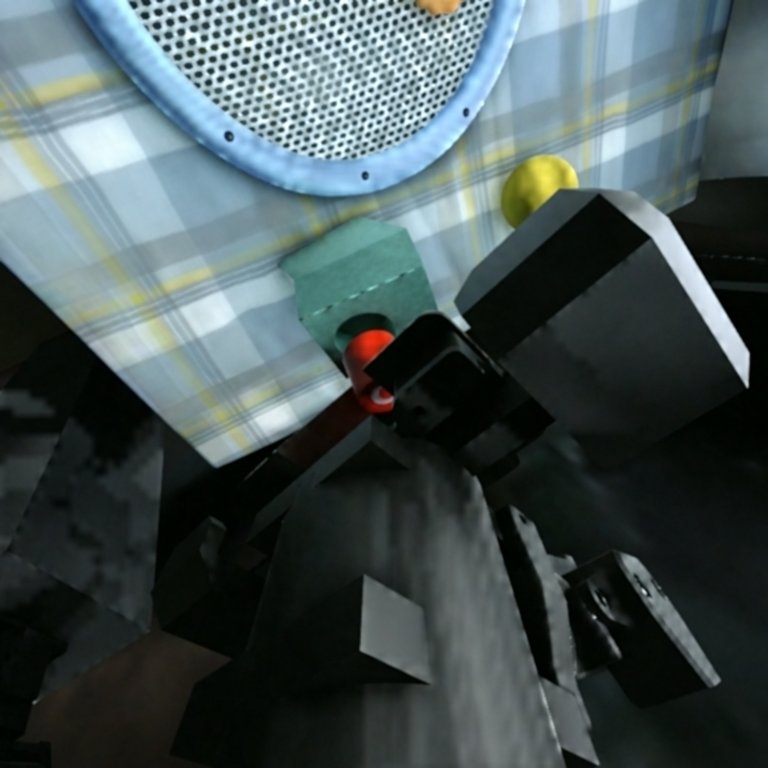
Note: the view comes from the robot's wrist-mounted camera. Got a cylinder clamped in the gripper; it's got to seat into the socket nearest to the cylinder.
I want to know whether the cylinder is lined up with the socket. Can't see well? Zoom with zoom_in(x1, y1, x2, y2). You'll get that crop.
zoom_in(300, 290, 410, 400)
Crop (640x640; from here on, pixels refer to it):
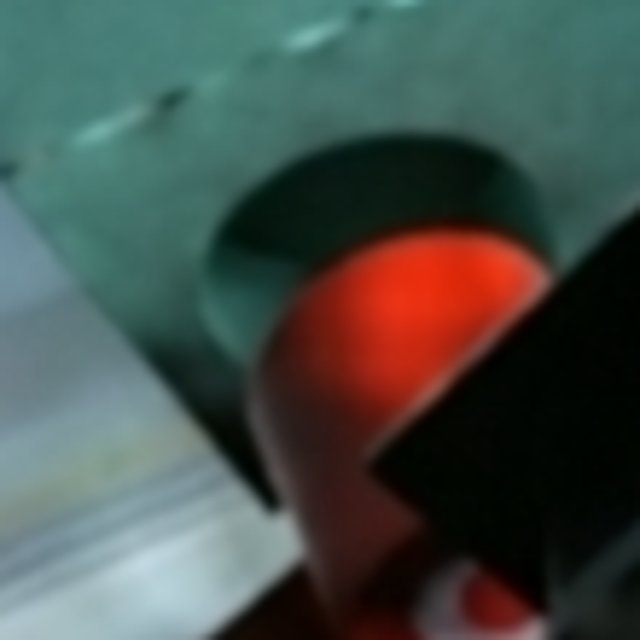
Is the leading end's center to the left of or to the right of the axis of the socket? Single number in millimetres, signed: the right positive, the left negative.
0.1
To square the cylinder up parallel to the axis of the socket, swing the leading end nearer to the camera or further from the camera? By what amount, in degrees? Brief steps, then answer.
Leading end at (405, 361)
10 mm back along its center line: (442, 438)
If it were straight, that would be at (428, 446)
The difference has a component of 2.5 px nearer to the camera
At about 7.25 px/mm, that's 2.5 / 7.25 = 0.3 mm
Its rear end leans asin(0.3 / 10) = 2° that way, so its leading end points further from the camera
So: nearer, 2°
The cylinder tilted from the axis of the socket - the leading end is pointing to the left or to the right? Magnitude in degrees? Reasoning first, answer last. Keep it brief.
Leading end at (405, 361)
10 mm back along its center line: (442, 438)
If it were straight, that would be at (428, 446)
The difference has a component of 15.2 px to the right
At about 11.57 px/mm, that's 15.2 / 11.57 = 1.3 mm
Its rear end leans asin(1.3 / 10) = 7° that way, so its leading end points to the left
So: left, 7°
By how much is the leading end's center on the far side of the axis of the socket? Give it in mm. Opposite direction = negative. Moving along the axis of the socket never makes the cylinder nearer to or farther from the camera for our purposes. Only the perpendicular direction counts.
4.4
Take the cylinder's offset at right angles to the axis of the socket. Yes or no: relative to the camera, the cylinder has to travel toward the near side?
Yes
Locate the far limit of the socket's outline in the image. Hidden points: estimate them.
(410, 384)
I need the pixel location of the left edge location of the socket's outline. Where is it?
(204, 317)
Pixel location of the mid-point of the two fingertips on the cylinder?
(488, 446)
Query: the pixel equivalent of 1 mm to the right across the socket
11.2
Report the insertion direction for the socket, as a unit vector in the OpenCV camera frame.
[-0.22, -0.78, 0.58]
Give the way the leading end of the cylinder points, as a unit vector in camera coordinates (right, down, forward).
[-0.34, -0.72, 0.60]
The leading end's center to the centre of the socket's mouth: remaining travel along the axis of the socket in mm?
7.3 mm
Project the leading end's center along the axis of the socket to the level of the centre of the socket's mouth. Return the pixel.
(390, 302)
